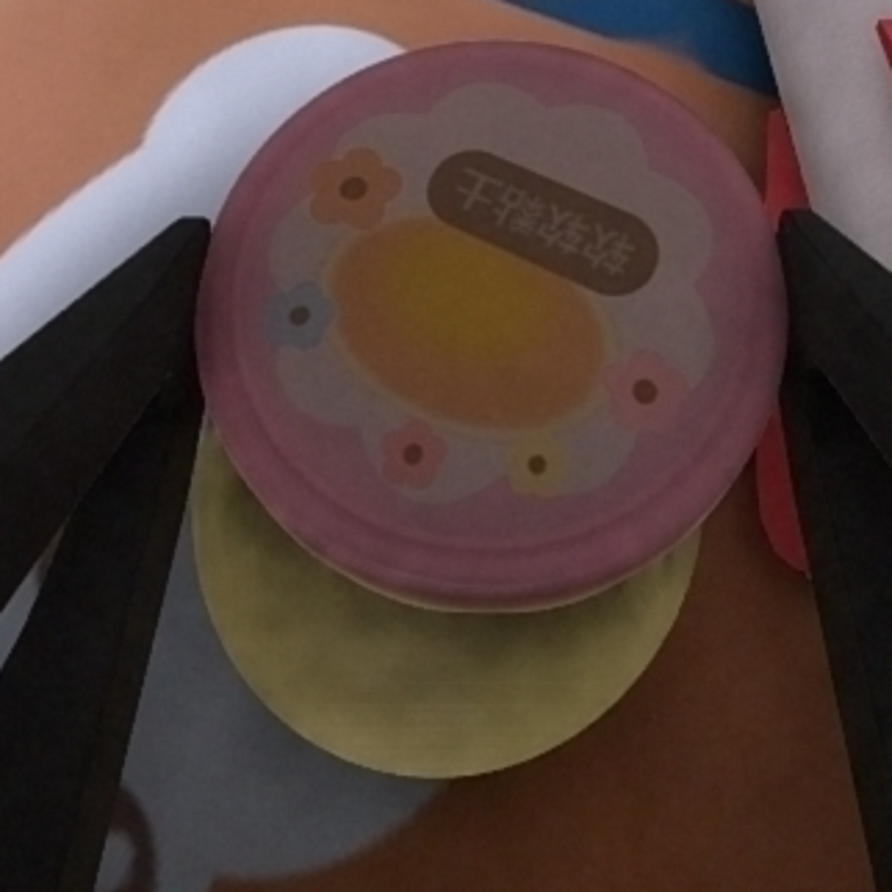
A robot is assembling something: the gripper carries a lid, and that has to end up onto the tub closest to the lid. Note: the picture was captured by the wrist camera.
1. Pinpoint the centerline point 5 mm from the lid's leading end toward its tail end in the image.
(494, 277)
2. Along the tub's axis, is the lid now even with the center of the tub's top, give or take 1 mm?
No
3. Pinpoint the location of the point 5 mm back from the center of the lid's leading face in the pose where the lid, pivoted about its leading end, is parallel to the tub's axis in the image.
(493, 278)
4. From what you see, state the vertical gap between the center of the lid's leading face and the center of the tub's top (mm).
9.8 mm
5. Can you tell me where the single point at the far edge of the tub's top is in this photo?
(437, 227)
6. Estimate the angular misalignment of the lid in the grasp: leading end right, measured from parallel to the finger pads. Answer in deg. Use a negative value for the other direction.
2
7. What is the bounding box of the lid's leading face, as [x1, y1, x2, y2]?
[215, 83, 769, 616]
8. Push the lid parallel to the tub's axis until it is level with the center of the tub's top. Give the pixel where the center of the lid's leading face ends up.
(495, 341)
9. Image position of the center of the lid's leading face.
(494, 300)
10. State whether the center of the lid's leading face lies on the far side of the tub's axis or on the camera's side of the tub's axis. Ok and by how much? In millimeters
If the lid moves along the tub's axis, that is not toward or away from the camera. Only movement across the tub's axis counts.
Far side, 11.5 mm
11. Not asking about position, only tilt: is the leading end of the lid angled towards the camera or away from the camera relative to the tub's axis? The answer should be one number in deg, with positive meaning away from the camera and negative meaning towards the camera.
-1
